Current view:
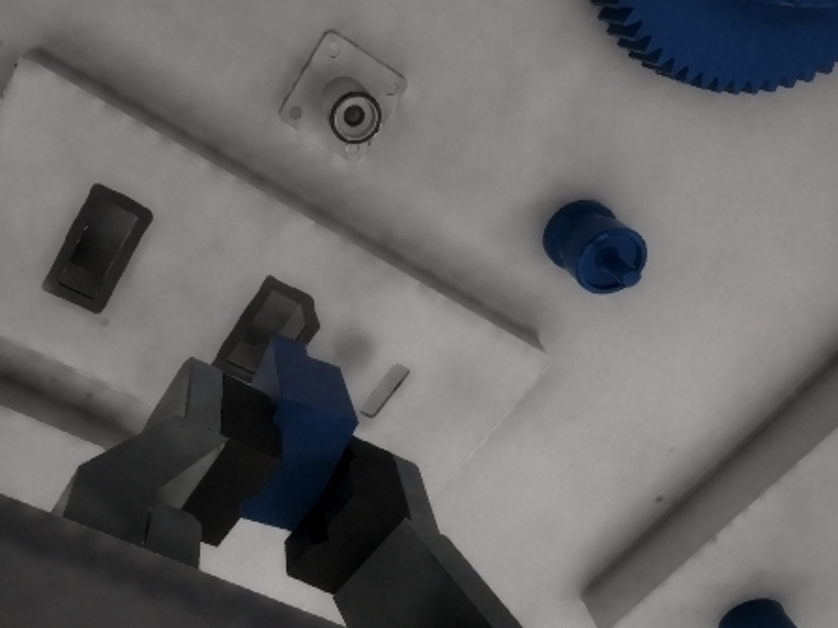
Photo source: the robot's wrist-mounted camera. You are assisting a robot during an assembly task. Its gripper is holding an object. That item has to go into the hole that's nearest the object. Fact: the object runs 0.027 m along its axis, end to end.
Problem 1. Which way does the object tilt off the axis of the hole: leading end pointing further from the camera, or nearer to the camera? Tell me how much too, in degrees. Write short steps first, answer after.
If it were straight, the object would be seen about 32° from end-on
It's seen about 29° from end-on
Its back end leans 32 - 29 = 3° nearer to the camera, so its leading end points further from the camera
Answer: 3° further
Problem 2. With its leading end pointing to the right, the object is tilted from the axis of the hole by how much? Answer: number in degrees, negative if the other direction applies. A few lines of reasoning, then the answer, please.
Leading end at [276, 379]
20 mm back along its center line: [287, 441]
If it were straight, that would be at [282, 448]
The difference has a component of 5.1 px to the right
At about 6.49 px/mm, that's 5.1 / 6.49 = 0.8 mm
Its back end leans asin(0.8 / 20) = 2° that way, so its leading end points to the left
Answer: -2
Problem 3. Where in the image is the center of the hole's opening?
[269, 337]
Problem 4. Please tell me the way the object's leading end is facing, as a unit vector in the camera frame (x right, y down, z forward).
[-0.10, -0.41, 0.91]
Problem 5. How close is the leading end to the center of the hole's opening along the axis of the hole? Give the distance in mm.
15.7 mm
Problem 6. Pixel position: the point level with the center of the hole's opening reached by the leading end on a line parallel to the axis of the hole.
[272, 337]
